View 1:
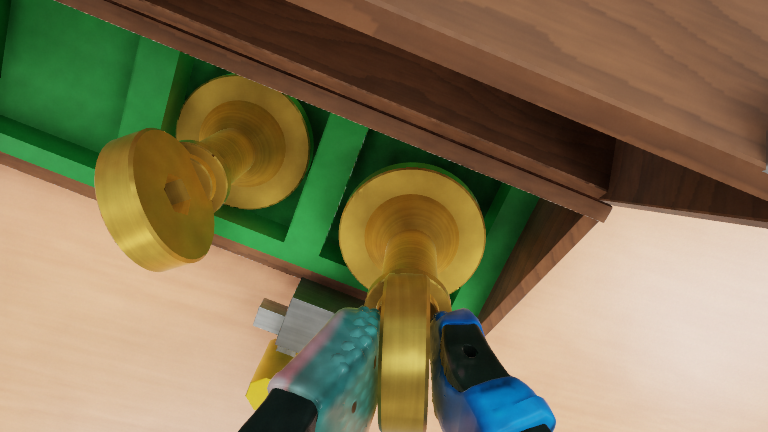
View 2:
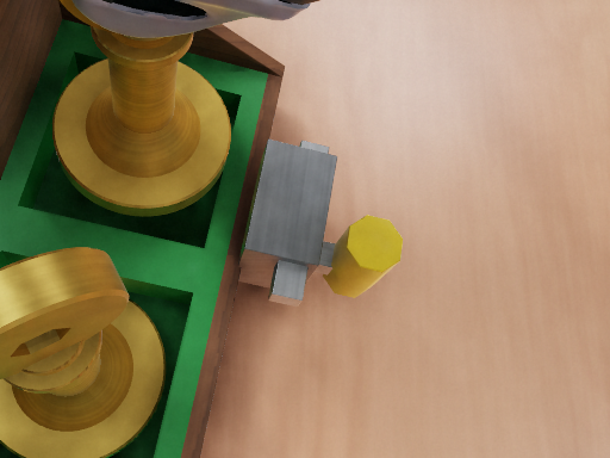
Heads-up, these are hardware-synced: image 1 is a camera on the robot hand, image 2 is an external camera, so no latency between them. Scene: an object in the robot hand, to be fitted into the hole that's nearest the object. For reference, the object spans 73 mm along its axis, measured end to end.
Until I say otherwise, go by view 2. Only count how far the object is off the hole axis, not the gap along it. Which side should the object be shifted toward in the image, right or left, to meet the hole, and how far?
Left, 2 mm
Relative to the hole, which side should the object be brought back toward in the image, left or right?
Left
